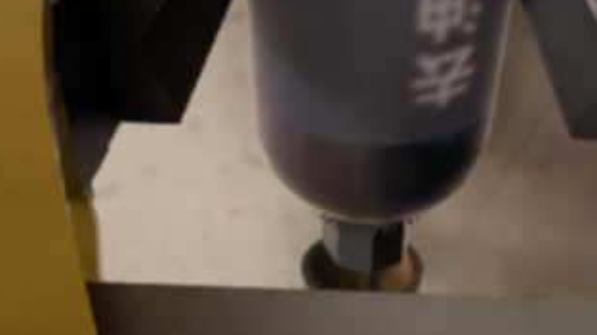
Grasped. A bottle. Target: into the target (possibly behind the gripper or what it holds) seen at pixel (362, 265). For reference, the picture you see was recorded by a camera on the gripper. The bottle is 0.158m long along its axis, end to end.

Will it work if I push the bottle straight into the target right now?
Not yet. Tilt the bottle's rear end 8 degrees away from the camera, pivoting on its leading end. Then slide it straight in.
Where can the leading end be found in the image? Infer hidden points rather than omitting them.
(366, 241)
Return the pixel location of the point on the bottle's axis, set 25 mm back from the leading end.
(370, 159)
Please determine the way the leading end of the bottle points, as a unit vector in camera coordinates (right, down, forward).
[-0.04, 0.82, 0.58]
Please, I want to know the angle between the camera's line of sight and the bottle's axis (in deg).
45
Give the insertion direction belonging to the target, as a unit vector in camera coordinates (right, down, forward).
[-0.04, 0.89, 0.46]
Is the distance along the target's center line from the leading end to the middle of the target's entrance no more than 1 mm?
no
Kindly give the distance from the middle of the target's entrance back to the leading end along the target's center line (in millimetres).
7.3
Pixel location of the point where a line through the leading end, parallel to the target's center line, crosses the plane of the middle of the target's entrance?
(365, 265)
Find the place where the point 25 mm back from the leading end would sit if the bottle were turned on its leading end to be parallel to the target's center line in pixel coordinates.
(370, 151)
